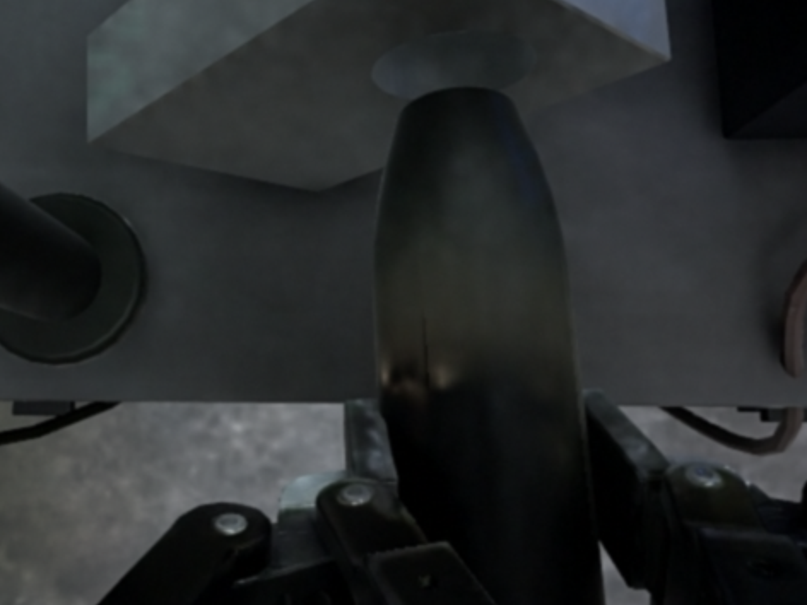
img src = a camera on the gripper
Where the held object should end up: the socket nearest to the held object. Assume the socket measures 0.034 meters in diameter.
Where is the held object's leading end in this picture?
x=455, y=110

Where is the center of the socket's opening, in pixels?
x=453, y=69

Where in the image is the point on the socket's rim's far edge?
x=455, y=100

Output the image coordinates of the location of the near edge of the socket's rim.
x=450, y=31

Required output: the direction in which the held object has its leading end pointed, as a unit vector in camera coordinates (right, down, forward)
[-0.04, -0.97, 0.22]

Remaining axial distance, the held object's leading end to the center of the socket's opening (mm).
8 mm

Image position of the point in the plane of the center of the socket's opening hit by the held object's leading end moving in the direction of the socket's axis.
x=453, y=73

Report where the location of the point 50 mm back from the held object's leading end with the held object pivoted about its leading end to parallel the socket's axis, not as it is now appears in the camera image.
x=471, y=347

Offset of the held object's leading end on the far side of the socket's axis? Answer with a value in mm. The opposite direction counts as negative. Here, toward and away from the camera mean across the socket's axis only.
2

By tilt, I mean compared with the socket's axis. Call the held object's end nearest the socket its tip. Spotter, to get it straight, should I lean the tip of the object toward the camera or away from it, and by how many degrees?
Toward the camera, 5°

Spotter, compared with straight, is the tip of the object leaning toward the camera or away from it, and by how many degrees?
Away from the camera, 5°

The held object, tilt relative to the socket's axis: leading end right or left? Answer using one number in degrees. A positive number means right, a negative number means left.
-1
